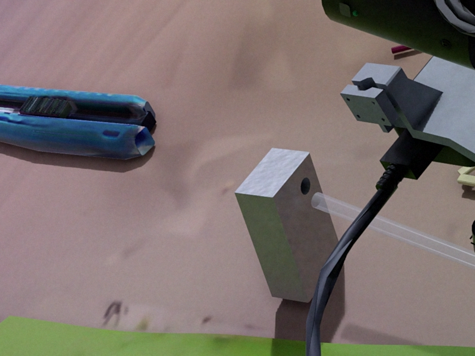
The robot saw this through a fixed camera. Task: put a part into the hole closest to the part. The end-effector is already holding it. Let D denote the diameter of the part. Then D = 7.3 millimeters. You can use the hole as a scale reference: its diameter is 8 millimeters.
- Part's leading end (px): (316, 199)
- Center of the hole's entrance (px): (305, 186)
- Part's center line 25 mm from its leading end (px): (359, 216)
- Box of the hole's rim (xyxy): [300, 177, 310, 194]
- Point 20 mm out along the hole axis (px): (341, 190)
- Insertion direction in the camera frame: [-0.81, -0.10, 0.58]
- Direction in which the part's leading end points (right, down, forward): [-0.75, -0.29, 0.59]
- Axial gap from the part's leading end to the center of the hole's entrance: 8.1 mm
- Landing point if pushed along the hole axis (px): (301, 197)
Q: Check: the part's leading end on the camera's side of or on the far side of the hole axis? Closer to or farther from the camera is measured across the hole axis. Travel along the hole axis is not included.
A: Camera's side
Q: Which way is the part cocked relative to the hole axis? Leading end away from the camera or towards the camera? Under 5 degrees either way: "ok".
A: ok
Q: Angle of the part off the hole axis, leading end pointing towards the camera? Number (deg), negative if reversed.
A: -1.5
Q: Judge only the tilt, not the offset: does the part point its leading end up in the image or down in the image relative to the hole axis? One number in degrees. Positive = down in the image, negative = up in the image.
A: -11.5
